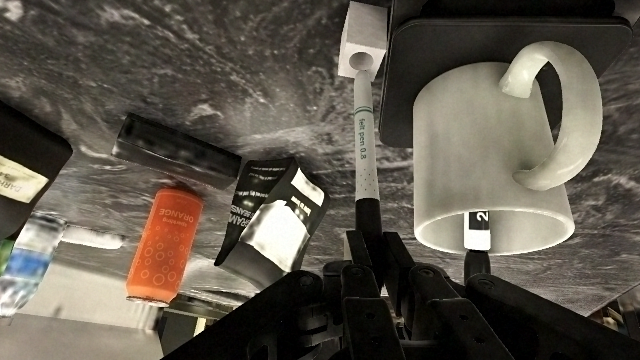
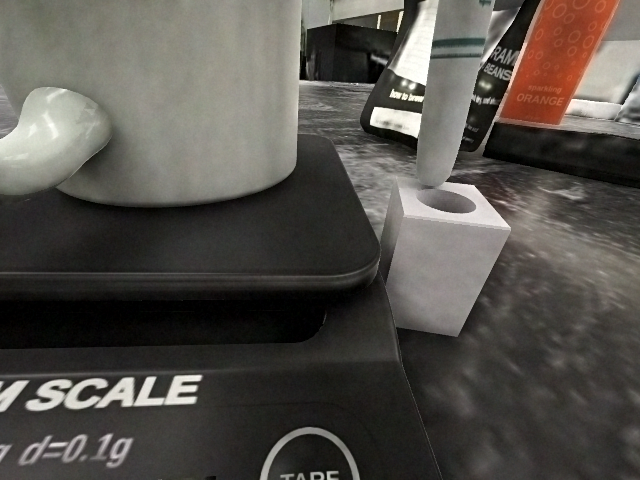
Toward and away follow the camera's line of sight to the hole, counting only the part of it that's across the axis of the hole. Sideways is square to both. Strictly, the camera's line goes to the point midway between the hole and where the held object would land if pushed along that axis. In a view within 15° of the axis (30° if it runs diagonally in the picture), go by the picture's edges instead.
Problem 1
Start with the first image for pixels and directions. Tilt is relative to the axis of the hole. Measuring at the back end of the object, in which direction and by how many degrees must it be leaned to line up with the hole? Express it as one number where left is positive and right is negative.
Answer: +5°
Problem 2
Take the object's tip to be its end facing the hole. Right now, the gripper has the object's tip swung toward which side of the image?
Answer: Left
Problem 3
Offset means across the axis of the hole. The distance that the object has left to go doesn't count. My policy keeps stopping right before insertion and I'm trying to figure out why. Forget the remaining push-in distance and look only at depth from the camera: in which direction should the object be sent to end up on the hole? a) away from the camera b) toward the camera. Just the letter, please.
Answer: b
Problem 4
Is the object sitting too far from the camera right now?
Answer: Yes
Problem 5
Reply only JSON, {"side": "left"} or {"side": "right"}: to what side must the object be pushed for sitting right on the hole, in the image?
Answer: {"side": "left"}
